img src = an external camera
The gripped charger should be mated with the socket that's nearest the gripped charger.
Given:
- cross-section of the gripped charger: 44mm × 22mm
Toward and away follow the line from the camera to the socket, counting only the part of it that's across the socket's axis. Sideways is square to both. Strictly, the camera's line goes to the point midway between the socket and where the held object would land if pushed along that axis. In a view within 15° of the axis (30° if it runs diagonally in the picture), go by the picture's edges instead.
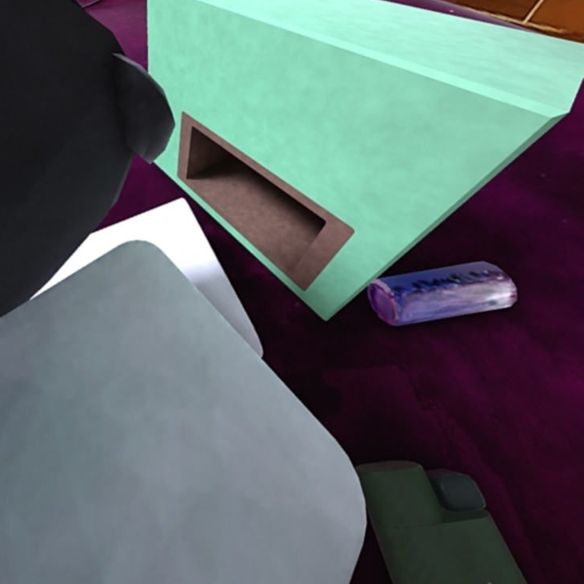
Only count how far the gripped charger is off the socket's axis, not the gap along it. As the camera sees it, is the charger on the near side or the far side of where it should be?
the near side
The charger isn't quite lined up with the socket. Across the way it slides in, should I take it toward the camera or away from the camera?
away
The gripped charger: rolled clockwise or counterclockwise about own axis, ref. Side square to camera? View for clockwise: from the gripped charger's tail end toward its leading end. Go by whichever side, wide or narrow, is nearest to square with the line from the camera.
counterclockwise
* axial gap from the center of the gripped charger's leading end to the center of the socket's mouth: 33.6 mm
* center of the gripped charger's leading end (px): [216, 347]
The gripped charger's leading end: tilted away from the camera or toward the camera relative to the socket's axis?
away
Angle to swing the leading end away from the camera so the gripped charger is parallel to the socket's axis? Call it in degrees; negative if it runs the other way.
-4
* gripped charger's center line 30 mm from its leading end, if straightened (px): [45, 512]
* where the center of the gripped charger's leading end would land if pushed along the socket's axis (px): [320, 248]
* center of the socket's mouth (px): [239, 195]
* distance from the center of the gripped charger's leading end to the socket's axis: 24.6 mm
